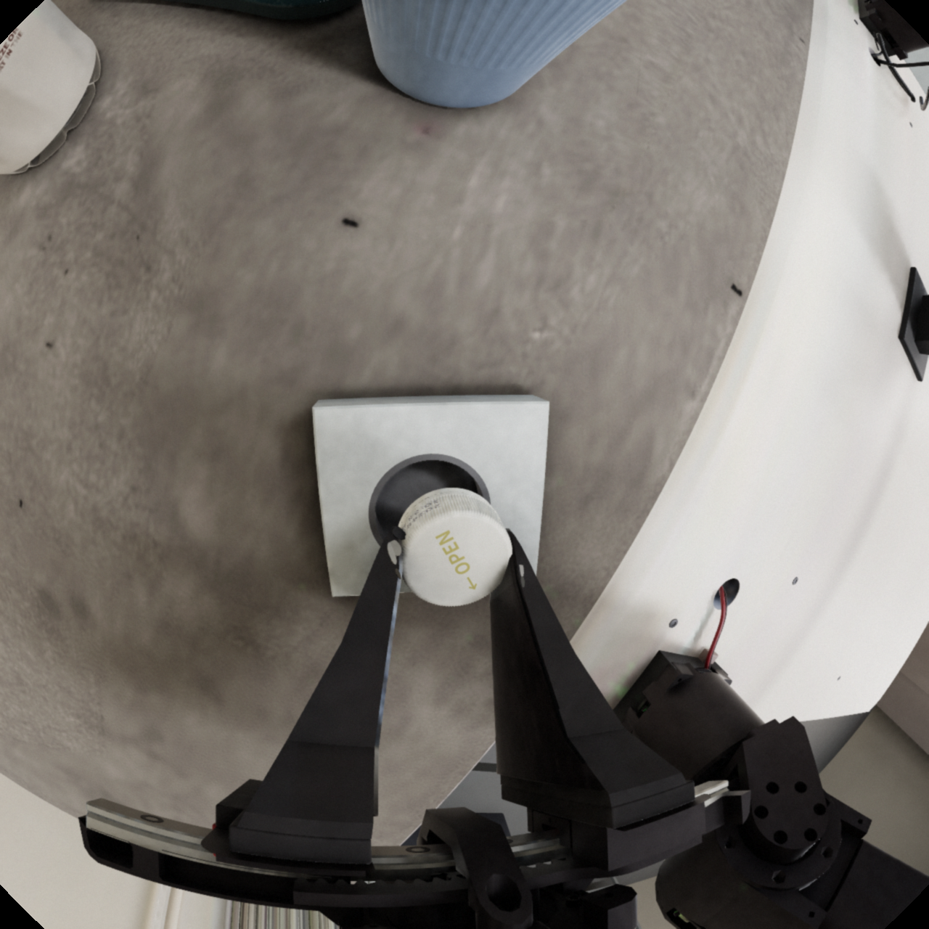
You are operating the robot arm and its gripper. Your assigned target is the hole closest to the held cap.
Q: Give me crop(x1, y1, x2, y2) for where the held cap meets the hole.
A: crop(290, 400, 500, 610)
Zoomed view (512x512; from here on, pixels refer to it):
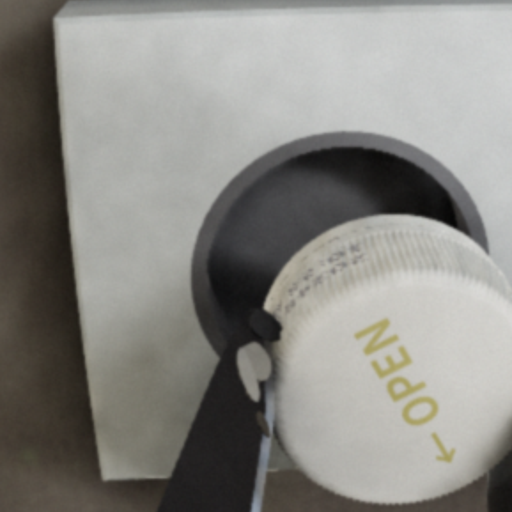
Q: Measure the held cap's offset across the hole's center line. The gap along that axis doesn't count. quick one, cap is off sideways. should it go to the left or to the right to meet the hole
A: to the left
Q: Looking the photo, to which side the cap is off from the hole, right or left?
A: Right
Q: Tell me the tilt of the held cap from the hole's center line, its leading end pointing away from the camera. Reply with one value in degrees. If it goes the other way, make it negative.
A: -2
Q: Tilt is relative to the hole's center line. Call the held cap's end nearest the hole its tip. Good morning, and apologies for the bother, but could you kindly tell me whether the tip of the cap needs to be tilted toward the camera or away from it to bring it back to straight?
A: Away
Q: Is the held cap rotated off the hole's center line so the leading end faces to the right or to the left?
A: right
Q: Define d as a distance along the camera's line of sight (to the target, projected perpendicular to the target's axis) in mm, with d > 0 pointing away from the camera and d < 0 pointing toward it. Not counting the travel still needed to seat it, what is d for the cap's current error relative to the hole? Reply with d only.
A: 2.6
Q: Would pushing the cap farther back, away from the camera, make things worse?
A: Yes
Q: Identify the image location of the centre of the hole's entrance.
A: (342, 277)
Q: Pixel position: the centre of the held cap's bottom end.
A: (386, 330)
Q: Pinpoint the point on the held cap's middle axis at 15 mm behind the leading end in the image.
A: (408, 397)
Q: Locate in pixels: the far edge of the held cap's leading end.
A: (422, 427)
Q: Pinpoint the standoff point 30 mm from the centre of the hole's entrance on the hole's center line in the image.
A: (382, 391)
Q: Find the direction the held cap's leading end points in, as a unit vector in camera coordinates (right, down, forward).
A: [-0.19, -0.33, 0.93]
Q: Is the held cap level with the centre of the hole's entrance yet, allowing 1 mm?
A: no
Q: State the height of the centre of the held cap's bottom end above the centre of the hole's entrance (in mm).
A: 12.7 mm
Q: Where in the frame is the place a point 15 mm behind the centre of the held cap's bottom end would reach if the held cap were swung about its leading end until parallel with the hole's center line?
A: (411, 391)
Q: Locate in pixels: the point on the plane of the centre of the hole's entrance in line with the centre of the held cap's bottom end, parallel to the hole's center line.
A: (369, 287)
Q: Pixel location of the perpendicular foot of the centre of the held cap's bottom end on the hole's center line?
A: (357, 320)
